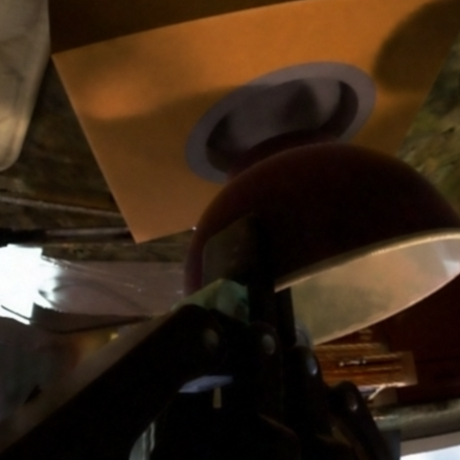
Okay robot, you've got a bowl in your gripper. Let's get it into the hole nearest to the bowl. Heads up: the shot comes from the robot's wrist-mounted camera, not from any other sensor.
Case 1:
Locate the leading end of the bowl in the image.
[284, 168]

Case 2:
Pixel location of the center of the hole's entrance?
[284, 131]

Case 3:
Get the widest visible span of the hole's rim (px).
163 px

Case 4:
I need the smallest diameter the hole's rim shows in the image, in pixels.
81 px

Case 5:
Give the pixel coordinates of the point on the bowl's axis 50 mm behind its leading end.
[324, 276]

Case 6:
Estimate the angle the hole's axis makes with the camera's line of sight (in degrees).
61°

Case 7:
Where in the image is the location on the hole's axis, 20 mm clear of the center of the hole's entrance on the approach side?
[301, 171]

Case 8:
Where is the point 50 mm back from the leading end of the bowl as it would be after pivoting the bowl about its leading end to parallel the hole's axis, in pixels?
[328, 277]

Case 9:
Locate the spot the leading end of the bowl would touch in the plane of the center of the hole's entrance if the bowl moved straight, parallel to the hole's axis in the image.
[273, 141]

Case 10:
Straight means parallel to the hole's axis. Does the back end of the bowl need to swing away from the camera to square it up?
Yes

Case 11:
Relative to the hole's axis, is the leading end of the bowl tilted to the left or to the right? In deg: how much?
right, 1°

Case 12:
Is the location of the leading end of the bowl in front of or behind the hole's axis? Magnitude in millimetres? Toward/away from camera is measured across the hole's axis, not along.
behind, 3.9 mm

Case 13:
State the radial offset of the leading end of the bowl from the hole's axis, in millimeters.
7.1 mm
